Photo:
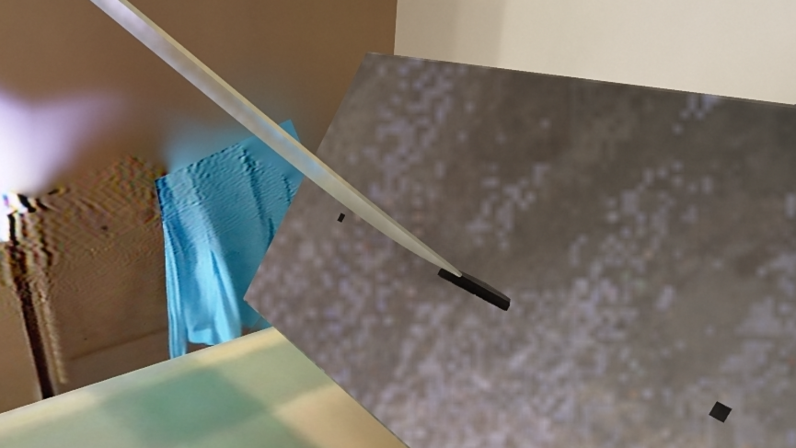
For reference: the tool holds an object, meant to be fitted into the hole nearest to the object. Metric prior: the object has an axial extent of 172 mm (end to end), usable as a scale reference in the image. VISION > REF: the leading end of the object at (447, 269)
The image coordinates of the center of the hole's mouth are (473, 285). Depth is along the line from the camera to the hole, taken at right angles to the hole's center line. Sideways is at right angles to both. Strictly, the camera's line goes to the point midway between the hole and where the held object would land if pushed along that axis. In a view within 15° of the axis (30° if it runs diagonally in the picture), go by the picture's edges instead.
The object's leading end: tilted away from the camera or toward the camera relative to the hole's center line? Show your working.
If it were straight, the object would be seen about 45° from end-on
It's seen about 41° from end-on
Its tail end leans 45 - 41 = 4° toward the camera, so its leading end points away from the camera
Answer: away

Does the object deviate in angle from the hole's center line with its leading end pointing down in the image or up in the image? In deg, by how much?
4 degrees down

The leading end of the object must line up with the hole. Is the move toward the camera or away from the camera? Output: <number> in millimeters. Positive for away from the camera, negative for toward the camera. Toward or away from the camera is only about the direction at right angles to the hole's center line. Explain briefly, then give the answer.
Leading end at (447, 269), hole at (473, 285)
Gap along the axis ≈ 3.1 mm
Pushed straight in, it lands at (459, 275)
Its miss has a component of 16.9 px away from the camera
Scale that way ≈ 4.62 px/mm
Offset = 16.9 / 4.62 = 3.7 mm
Answer: -3.7

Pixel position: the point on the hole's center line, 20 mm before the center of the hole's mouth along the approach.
(386, 237)

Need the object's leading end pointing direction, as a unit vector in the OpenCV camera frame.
[0.61, 0.31, 0.73]

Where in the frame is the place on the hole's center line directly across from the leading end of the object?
(461, 278)

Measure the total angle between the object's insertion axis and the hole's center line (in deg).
5
